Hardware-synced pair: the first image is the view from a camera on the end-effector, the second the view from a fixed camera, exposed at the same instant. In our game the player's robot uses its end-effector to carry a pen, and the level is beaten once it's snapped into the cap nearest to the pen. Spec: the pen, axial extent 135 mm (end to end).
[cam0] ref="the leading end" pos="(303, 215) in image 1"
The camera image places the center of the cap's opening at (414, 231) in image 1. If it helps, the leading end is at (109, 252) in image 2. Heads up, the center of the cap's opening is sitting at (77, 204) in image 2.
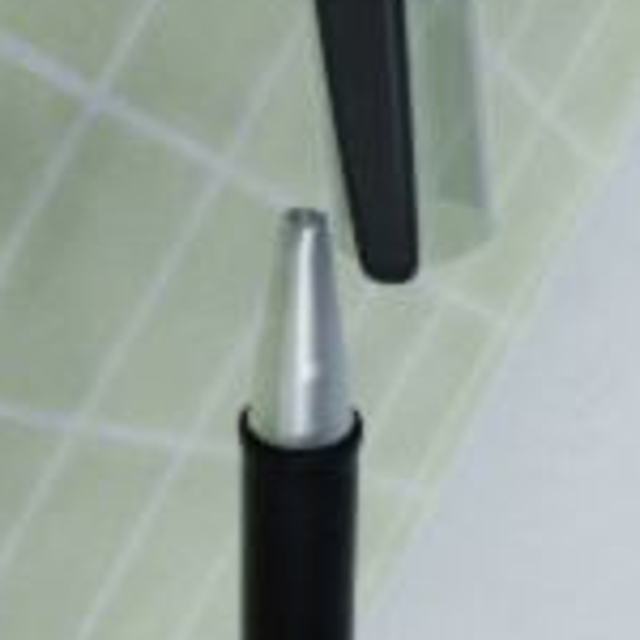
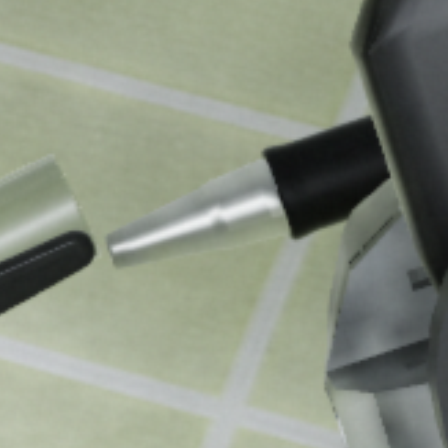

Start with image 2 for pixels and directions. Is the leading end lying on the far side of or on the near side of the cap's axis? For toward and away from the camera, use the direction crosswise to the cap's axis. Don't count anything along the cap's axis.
far side
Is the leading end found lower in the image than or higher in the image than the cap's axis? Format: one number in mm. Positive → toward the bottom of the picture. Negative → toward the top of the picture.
5.0
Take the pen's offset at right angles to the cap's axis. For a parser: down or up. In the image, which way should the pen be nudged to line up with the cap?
up
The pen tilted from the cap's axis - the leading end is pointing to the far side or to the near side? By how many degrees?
near side, 3°
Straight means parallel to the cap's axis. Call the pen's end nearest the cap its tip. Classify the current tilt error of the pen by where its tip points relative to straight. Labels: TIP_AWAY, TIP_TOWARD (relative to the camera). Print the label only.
TIP_TOWARD
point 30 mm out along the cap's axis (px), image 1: (455, 631)
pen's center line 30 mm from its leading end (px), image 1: (297, 594)
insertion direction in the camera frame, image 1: [-0.13, -0.92, -0.36]
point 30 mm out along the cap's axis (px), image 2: (393, 49)
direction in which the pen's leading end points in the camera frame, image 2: [-0.95, 0.32, 0.05]
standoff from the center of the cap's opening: 0.5 mm
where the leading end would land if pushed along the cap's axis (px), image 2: (104, 255)
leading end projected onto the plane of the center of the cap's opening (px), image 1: (302, 208)
